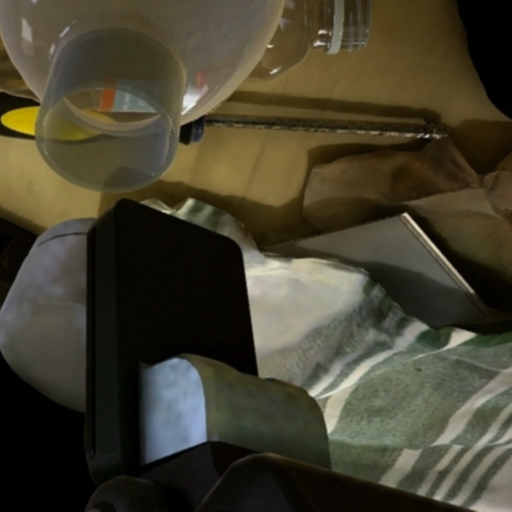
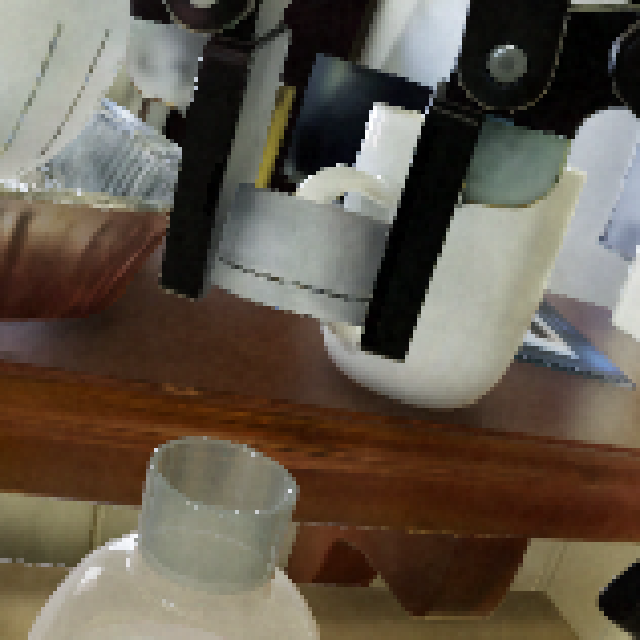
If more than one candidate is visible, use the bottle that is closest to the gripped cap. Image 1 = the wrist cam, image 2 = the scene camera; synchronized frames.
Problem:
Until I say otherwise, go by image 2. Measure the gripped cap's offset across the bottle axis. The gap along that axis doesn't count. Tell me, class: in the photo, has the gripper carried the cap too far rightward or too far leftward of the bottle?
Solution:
It has carried it too far rightward.
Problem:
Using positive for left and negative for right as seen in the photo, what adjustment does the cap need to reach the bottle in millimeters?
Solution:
+3.5 mm
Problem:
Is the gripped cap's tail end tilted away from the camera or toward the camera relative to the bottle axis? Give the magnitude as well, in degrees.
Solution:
Away, 10 deg
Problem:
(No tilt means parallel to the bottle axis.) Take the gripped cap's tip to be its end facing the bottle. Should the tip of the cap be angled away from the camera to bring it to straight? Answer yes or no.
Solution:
yes
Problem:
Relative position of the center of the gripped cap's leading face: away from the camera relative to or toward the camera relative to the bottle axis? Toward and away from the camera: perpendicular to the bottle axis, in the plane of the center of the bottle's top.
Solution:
Toward
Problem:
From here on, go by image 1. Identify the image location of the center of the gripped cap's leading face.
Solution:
(110, 283)
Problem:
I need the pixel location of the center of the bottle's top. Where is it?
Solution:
(104, 141)
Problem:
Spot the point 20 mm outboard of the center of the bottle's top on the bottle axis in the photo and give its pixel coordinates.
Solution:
(87, 222)
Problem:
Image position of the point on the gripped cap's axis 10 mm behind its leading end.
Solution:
(90, 332)
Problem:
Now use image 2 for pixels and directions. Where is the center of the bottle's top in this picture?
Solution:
(224, 473)
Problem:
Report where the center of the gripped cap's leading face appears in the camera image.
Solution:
(292, 302)
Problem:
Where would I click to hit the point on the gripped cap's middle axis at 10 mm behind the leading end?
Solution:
(310, 237)
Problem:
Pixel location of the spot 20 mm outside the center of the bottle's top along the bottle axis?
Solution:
(251, 366)
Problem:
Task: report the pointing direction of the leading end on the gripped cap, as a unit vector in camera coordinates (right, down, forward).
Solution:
[-0.28, 0.94, 0.18]
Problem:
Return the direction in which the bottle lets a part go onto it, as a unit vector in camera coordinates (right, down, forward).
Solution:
[-0.31, 0.89, 0.34]
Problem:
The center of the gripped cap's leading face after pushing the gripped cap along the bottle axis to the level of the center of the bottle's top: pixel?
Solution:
(241, 491)
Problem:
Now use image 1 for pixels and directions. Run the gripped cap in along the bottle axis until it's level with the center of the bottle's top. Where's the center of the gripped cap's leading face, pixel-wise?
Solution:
(135, 138)
